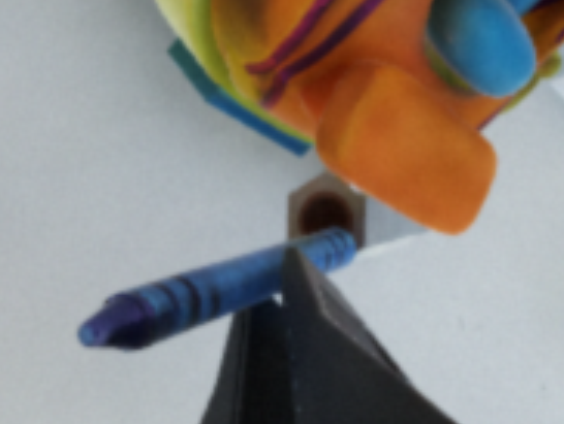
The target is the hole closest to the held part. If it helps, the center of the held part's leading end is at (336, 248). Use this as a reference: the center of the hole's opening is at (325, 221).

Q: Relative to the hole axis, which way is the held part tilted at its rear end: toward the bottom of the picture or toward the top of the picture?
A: down

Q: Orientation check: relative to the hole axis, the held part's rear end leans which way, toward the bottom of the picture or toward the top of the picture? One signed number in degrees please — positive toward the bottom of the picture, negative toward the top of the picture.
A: 2

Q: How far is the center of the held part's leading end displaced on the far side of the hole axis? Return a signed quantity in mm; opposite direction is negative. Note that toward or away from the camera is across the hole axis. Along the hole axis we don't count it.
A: -2.0

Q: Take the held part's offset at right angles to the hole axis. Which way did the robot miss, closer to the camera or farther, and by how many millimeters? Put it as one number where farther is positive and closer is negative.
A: -2.0 mm

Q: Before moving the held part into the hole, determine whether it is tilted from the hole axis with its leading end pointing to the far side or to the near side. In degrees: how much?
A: far side, 1 degree

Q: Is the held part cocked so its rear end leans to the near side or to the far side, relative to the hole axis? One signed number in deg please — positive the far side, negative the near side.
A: -1

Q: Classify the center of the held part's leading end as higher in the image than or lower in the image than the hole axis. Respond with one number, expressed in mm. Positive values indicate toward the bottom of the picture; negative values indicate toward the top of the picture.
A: 6.0

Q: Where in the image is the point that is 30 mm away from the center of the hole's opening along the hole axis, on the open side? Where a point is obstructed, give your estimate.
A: (257, 234)

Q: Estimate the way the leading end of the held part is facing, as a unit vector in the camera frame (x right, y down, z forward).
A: [0.45, -0.20, 0.87]

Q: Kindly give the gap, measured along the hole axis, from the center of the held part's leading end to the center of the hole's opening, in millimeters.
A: 2.1 mm

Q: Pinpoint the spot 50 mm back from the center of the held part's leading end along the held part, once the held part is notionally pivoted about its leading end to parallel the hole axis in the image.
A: (214, 281)

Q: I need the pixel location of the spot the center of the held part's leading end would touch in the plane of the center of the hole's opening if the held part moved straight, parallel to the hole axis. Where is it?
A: (340, 247)

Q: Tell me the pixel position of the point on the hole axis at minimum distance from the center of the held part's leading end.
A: (321, 221)
